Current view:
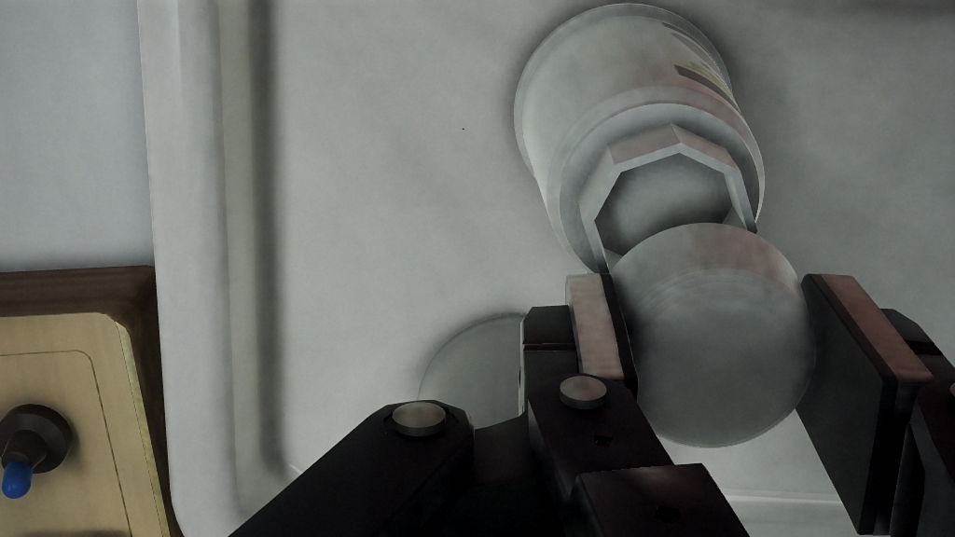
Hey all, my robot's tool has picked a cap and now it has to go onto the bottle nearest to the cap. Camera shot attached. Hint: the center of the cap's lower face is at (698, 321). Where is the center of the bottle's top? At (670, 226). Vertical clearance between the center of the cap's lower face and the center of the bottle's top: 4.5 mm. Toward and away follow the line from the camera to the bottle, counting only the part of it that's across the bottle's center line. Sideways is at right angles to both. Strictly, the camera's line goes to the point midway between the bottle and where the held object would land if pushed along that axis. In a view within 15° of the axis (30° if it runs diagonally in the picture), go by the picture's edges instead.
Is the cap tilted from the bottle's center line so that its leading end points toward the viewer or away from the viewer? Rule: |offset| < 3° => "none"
none
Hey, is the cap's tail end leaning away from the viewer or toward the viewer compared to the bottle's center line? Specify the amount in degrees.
0.4° toward
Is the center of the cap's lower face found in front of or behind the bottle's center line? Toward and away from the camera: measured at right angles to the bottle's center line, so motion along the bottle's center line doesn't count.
Behind
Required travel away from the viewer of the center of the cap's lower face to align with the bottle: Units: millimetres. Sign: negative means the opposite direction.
-14.4
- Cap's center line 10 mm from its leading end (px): (710, 351)
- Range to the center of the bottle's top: 17.1 cm
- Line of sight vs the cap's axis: 27.3°
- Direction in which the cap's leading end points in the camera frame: [0.01, -0.38, 0.92]
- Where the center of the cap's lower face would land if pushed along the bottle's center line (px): (693, 309)
